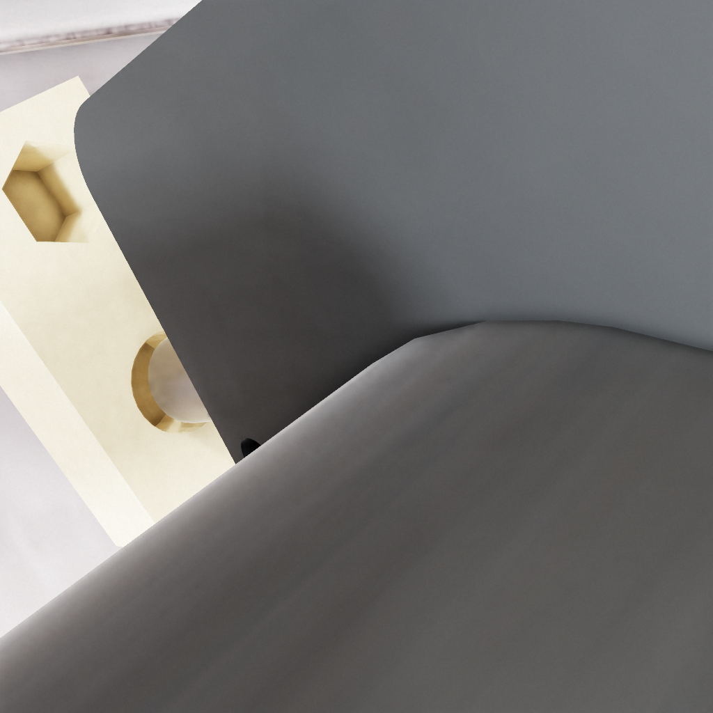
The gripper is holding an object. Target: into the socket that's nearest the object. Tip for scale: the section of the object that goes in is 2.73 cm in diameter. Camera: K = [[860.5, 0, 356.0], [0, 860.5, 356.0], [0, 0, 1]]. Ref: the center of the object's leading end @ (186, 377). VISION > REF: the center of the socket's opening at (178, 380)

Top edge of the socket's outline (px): (172, 328)
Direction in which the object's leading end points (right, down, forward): [-0.67, 0.14, 0.73]
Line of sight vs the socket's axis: 32 degrees
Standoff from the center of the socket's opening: 2 mm
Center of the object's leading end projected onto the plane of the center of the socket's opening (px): (183, 378)
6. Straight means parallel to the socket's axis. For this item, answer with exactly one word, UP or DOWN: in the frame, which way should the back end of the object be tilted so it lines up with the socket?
DOWN
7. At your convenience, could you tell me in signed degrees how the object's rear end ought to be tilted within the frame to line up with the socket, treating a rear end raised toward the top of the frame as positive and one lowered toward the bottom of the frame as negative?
-3°
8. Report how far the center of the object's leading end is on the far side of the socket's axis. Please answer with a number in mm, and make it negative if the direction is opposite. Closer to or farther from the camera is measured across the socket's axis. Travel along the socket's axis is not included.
+2
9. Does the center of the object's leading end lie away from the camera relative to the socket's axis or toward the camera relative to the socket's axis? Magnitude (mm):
Away, 2 mm
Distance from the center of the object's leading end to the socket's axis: 2 mm
